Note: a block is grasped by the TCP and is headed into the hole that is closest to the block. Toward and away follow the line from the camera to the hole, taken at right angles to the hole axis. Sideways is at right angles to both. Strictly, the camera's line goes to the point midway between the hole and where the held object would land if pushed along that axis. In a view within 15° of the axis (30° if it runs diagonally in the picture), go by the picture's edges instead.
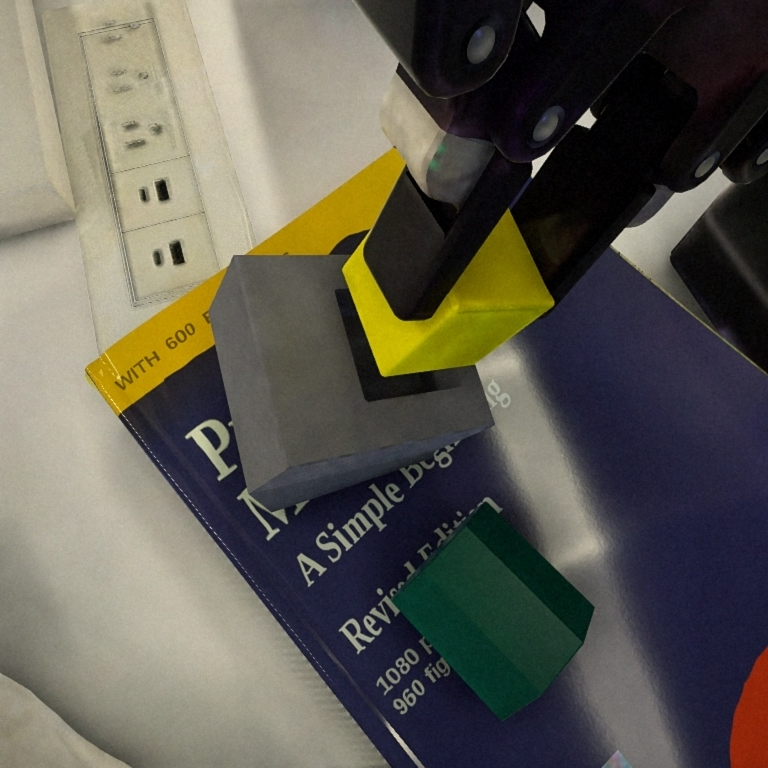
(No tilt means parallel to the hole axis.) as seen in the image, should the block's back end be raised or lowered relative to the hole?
it should be lowered.
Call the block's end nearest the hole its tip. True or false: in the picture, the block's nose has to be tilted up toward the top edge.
True
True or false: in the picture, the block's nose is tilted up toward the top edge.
False
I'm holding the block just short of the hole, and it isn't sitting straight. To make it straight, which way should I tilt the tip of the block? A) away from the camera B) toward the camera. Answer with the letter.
A
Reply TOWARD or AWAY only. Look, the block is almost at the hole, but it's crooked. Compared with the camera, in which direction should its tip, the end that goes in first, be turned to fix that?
AWAY
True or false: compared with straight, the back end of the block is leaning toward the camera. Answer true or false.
false
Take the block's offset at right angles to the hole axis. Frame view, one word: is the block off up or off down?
up
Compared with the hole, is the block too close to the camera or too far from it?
Too close
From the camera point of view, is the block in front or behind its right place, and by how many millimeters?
In front, 1 mm
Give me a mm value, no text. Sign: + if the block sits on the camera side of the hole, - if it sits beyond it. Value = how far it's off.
1
